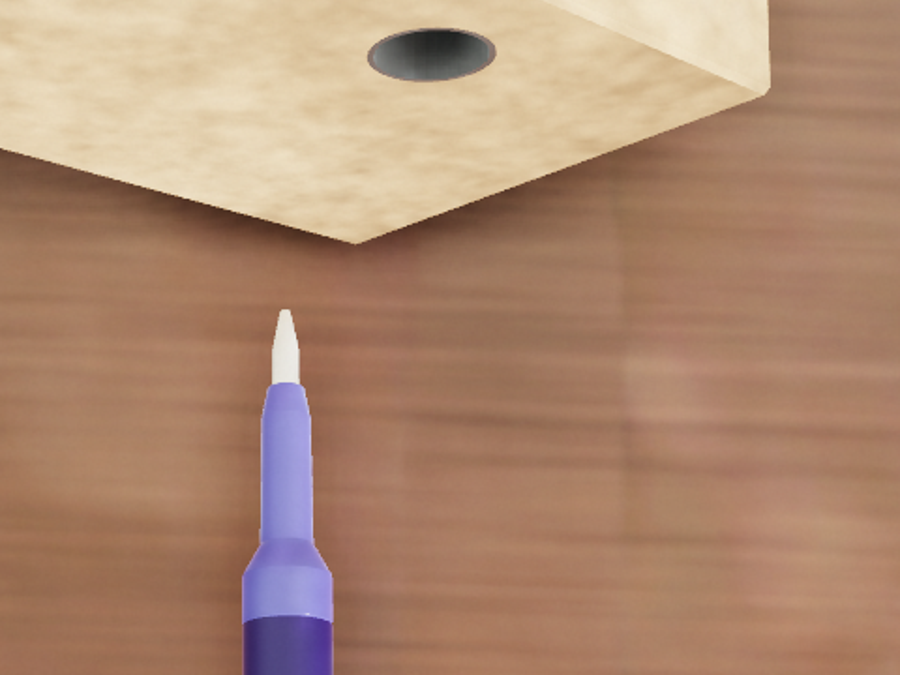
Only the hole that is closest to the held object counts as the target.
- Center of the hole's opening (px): (431, 55)
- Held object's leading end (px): (285, 311)
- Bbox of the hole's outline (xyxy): [373, 30, 490, 79]
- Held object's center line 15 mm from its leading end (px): (286, 544)
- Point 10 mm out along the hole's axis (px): (433, 213)
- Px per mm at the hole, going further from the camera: 6.9
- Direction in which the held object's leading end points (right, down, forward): [0.00, -0.97, 0.22]
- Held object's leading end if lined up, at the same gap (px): (434, 302)
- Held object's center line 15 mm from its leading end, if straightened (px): (286, 551)
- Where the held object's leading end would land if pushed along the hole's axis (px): (284, 68)
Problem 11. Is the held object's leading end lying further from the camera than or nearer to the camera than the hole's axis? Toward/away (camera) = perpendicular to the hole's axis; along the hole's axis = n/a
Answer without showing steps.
Further
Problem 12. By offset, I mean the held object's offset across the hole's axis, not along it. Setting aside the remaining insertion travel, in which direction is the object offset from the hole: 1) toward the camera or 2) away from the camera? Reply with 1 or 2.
2
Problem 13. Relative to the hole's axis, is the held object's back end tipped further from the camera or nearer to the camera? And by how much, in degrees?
7° nearer
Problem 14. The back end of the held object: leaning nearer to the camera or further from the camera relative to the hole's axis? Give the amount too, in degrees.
7° nearer
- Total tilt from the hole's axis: 7°
